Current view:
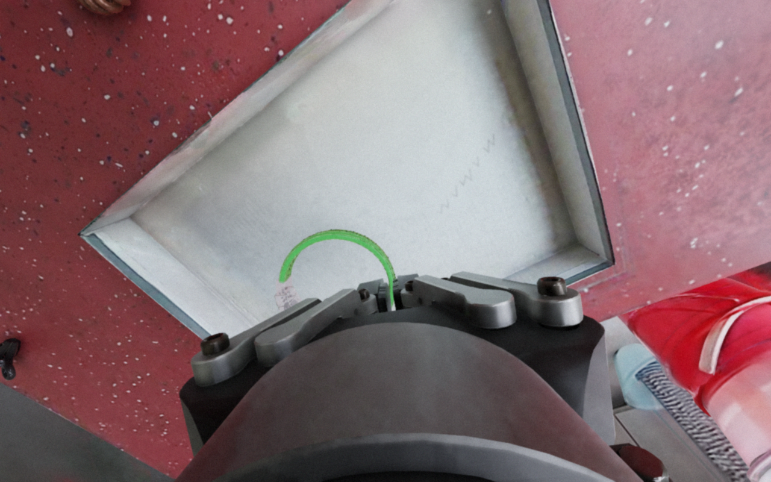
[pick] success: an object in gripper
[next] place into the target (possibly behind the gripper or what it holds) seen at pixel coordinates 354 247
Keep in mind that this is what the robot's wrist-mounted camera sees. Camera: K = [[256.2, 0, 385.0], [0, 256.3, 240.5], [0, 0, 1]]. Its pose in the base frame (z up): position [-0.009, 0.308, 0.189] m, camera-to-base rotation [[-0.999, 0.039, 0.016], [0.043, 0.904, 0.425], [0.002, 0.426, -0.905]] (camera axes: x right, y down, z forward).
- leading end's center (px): (338, 283)
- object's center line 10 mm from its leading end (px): (336, 289)
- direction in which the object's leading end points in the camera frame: [-0.03, -0.24, 0.97]
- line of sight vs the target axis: 27 degrees
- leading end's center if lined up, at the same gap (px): (353, 253)
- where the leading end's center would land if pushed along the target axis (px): (340, 276)

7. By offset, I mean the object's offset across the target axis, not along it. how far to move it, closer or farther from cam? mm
closer, 25.2 mm

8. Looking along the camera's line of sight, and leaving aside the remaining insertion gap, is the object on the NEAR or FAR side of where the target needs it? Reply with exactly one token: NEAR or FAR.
FAR

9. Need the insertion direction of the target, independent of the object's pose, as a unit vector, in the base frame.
[0.00, 0.00, -1.00]

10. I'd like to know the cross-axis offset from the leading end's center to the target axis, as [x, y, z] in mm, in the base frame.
[-12.4, -22.4, 0.0]

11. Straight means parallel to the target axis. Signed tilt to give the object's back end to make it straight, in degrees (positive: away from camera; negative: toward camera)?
+11°

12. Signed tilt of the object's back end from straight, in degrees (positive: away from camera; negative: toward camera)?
-11°

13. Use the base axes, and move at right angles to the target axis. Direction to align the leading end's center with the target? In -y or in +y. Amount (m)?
0.0224 m -y
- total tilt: 11 degrees
